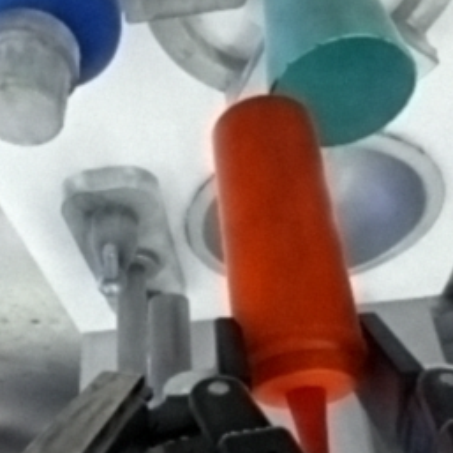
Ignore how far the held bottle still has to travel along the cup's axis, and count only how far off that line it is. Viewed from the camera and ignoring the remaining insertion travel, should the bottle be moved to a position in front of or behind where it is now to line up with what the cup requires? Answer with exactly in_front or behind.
in_front
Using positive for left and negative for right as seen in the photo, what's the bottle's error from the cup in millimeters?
+27 mm
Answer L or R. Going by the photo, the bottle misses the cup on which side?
L
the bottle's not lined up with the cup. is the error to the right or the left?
to the left
